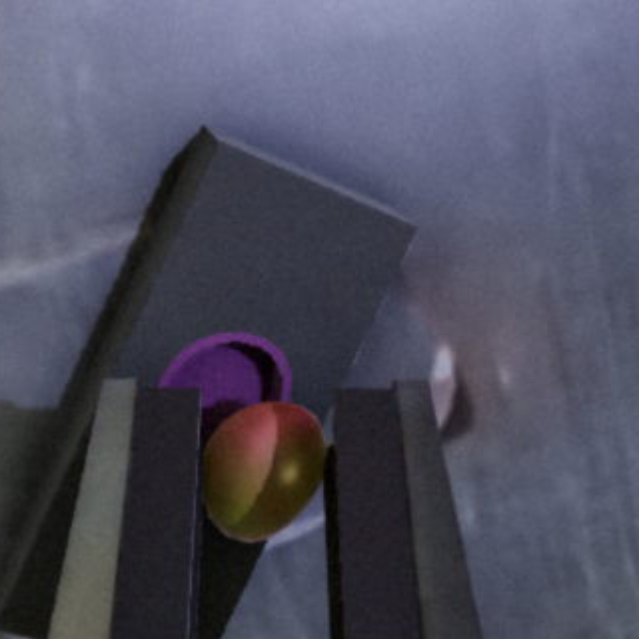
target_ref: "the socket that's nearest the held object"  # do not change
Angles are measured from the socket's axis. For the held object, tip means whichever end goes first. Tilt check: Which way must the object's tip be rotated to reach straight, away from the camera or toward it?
The tip must be rotated 3° away from the camera.
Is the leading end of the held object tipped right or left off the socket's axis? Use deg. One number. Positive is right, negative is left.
2
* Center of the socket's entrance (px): (223, 406)
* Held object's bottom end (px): (260, 460)
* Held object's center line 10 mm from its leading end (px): (275, 503)
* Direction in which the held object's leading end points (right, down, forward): [-0.23, -0.24, 0.94]
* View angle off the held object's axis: 35 deg
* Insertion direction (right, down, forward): [-0.24, -0.19, 0.95]
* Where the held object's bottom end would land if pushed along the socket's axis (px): (237, 403)
